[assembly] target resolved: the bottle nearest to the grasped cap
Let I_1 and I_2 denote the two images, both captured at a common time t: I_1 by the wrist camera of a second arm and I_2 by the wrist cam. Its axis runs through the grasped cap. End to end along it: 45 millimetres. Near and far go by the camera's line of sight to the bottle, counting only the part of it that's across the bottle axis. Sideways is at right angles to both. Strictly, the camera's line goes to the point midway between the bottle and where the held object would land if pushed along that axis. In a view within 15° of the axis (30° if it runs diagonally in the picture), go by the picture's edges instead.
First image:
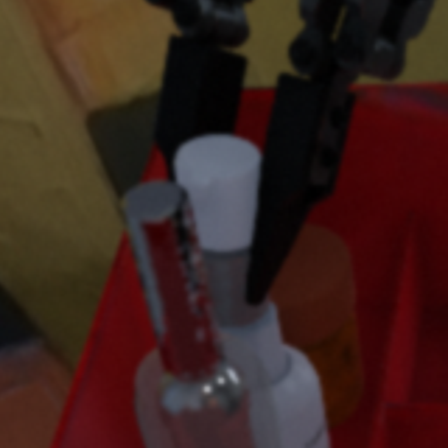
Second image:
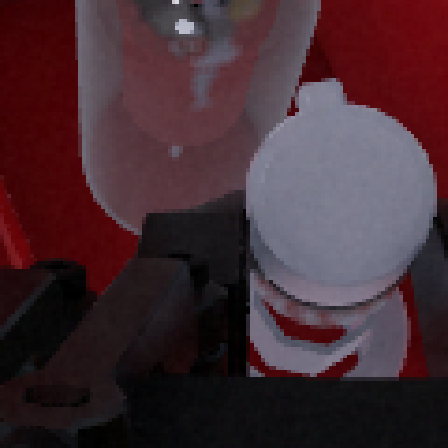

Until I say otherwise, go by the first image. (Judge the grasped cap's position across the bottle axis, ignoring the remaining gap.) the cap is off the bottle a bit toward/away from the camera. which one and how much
toward, 4 mm
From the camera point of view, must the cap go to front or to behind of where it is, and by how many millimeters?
To behind, 4 mm
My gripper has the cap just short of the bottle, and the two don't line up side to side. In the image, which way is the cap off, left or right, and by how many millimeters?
Left, 4 mm
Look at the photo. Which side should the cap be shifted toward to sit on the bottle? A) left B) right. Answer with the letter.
B
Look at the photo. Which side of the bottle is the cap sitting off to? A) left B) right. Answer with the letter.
A
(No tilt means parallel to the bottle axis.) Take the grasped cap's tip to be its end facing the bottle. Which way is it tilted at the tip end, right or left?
left
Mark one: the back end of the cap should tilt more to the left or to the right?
left
